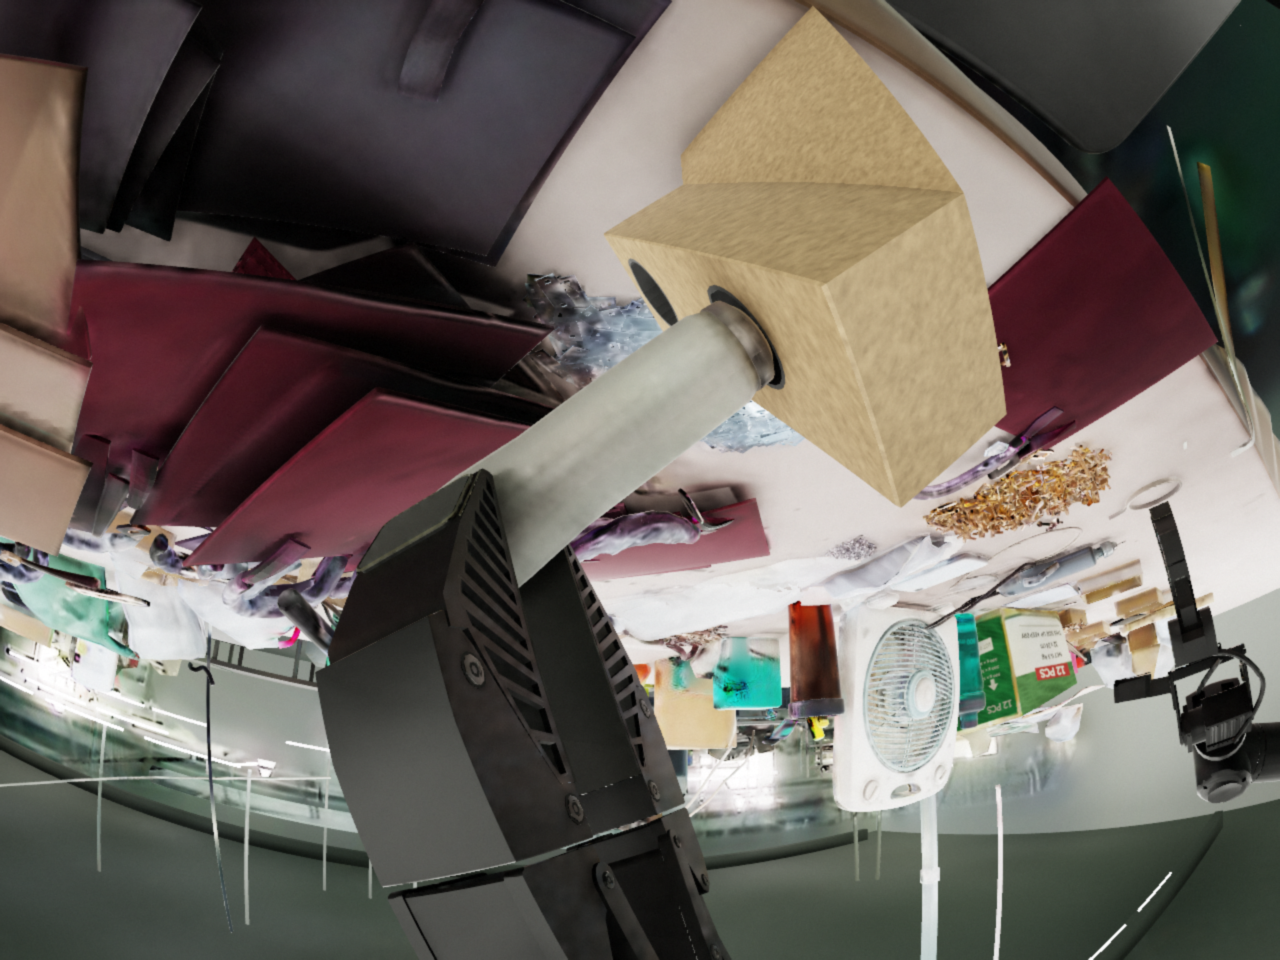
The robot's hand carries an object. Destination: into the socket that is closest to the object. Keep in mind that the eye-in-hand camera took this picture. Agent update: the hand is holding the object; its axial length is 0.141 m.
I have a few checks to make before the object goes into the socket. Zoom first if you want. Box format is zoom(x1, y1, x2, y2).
zoom(410, 190, 880, 660)
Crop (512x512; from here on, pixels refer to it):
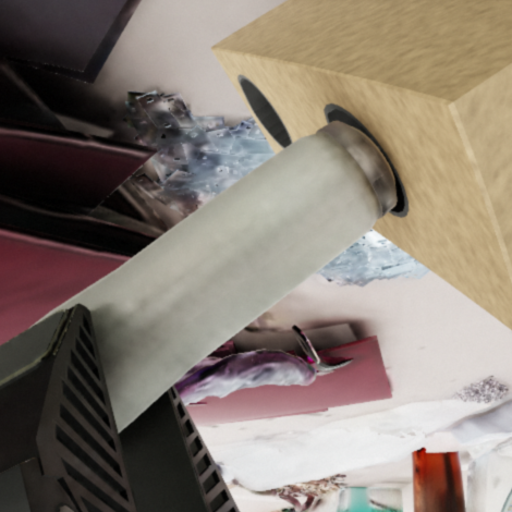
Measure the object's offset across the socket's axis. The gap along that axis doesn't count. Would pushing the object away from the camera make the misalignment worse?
No
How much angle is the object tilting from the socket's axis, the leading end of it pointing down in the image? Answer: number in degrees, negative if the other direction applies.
-0.9
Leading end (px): [371, 158]
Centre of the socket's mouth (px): [364, 161]
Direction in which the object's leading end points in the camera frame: [0.80, -0.60, -0.01]
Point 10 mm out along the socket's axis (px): [331, 184]
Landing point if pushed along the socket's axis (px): [375, 155]
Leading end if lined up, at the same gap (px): [361, 163]
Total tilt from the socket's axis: 0.9°
